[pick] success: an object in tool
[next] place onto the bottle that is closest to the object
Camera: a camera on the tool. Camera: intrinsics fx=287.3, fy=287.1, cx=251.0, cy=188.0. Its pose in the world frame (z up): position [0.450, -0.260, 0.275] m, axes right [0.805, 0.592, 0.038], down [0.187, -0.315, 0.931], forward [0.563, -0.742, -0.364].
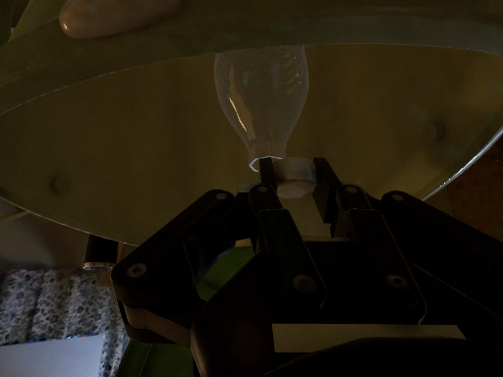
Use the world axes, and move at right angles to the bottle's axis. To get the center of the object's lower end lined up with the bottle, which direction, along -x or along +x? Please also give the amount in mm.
-x, 9.9 mm
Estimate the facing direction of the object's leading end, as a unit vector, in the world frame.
[0.06, -0.03, -1.00]
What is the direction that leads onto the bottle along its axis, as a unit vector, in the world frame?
[0.00, 0.00, -1.00]
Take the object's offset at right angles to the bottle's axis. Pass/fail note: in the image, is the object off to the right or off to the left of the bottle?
Off to the right
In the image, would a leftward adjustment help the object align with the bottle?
Yes
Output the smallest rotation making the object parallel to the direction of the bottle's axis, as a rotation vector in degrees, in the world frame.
[1, 4, 0]
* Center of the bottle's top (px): [267, 164]
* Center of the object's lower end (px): [291, 168]
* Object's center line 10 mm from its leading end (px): [292, 183]
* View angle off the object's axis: 62°
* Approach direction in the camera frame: [-0.04, -0.93, 0.36]
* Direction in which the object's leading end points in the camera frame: [0.00, -0.91, 0.42]
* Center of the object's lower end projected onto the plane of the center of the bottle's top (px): [290, 162]
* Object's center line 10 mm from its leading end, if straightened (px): [292, 183]
